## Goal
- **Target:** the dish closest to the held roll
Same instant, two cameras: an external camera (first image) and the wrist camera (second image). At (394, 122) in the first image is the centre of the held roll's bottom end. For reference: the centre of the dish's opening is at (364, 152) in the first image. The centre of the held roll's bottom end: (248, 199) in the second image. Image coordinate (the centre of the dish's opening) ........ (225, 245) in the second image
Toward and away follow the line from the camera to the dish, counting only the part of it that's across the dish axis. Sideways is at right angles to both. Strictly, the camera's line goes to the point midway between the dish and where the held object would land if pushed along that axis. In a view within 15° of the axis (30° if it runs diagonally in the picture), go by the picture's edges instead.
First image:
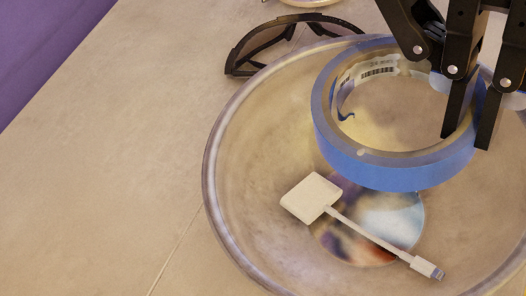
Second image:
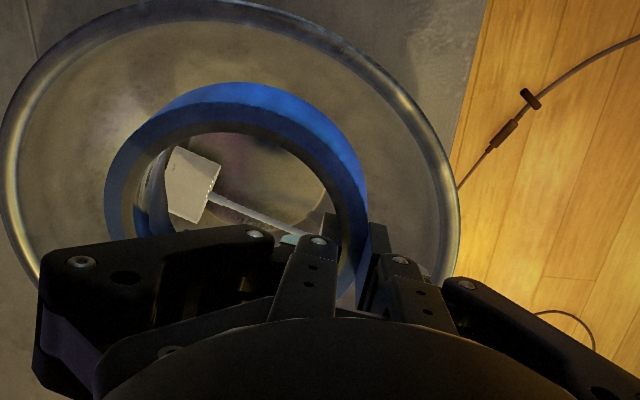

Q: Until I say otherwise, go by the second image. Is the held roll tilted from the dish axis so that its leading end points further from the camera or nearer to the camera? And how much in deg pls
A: 0 degrees
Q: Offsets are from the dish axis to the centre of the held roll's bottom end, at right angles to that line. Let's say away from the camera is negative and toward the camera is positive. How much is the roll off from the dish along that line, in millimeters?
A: +26.7 mm
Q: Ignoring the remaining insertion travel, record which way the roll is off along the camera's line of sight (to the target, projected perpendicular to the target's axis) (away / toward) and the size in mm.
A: Toward, 26.7 mm
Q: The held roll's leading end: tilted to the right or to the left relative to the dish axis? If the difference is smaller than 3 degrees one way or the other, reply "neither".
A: neither
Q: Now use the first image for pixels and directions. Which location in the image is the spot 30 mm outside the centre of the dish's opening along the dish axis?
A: (364, 120)
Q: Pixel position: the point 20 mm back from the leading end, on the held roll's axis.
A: (395, 100)
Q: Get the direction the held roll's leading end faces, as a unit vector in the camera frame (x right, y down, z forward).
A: [0.17, 0.57, 0.80]
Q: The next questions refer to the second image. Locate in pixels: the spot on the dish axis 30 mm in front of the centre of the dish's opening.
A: (207, 291)
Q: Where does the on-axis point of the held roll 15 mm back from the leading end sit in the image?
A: (240, 218)
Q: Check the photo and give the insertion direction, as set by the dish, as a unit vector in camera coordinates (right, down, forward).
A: [0.06, -0.48, 0.87]
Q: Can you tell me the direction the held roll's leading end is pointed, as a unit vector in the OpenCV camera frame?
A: [0.06, -0.48, 0.87]
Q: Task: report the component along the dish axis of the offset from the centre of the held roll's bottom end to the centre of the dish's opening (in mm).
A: 1.2 mm
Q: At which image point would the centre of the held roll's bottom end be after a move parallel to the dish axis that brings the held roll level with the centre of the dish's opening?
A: (249, 198)
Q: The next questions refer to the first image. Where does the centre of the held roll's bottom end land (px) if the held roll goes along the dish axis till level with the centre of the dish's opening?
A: (394, 123)
